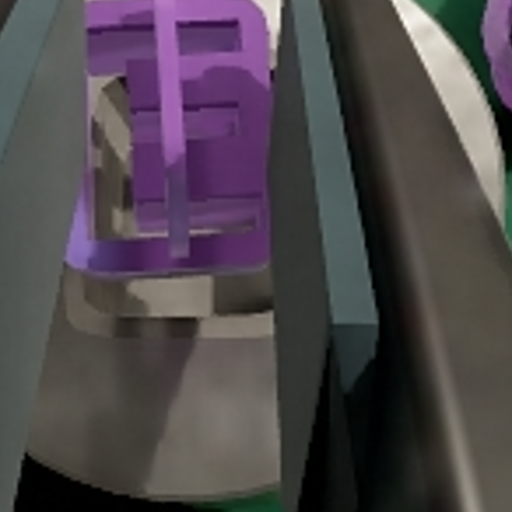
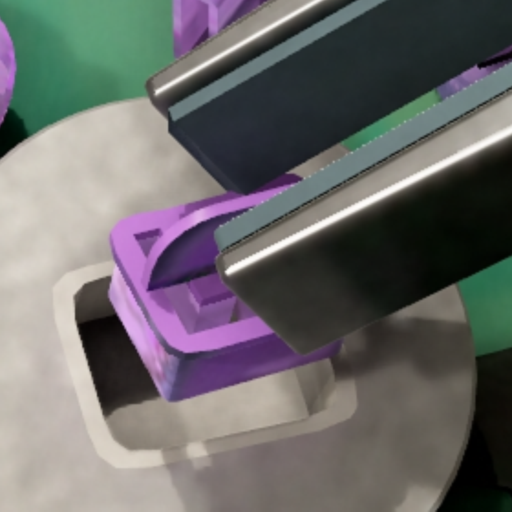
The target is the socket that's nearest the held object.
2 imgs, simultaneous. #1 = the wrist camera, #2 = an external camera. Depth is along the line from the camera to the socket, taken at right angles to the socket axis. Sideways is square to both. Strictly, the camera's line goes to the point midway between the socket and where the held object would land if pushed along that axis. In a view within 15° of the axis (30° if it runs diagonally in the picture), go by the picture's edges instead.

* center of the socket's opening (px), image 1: (189, 186)
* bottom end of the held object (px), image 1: (170, 165)
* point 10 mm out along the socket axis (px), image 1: (168, 151)
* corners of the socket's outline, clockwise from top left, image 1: (97, 75), (295, 62), (295, 314), (77, 316)
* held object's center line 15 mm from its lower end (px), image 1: (169, 109)
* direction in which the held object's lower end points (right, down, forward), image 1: [-0.05, 0.39, 0.92]
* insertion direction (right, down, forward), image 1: [0.19, 0.43, 0.88]
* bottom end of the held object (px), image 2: (223, 319)
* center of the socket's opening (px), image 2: (204, 344)
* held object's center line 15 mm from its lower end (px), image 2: (246, 241)
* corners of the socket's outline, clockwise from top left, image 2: (63, 280), (289, 236), (346, 409), (115, 459)
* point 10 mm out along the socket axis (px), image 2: (221, 312)
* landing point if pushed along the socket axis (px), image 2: (210, 345)
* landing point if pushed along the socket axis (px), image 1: (186, 192)

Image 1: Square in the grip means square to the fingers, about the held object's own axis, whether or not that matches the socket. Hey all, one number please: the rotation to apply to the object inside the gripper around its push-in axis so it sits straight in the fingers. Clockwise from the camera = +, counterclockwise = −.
7°

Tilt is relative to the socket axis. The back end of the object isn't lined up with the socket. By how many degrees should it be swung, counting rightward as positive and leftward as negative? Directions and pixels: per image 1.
-10°

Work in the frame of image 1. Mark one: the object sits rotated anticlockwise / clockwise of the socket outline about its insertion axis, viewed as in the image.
anticlockwise

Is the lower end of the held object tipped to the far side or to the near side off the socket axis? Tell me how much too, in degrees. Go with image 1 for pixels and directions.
9° to the far side
